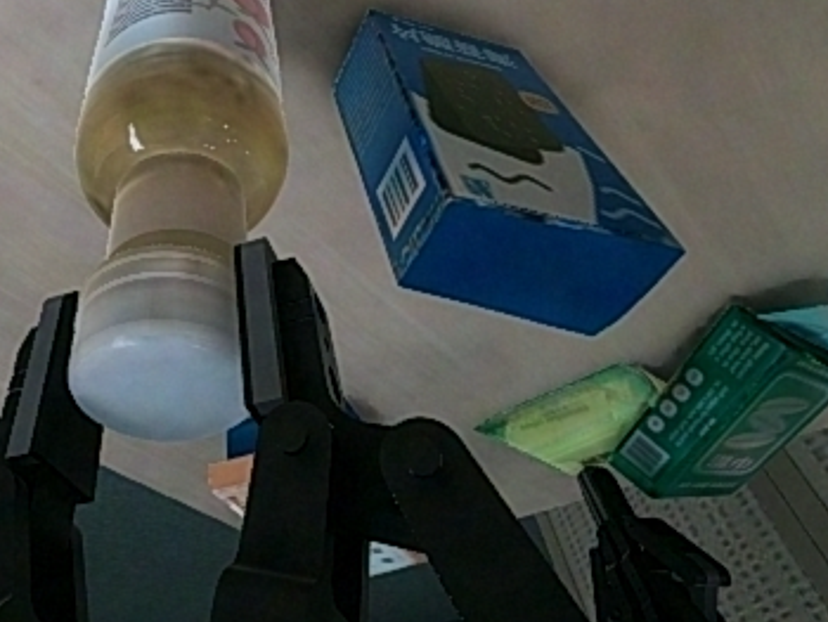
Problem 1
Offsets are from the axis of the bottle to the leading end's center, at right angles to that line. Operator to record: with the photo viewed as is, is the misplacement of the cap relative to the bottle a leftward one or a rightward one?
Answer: Leftward
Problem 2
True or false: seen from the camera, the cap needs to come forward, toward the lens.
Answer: False
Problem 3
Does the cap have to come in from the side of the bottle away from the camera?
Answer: No
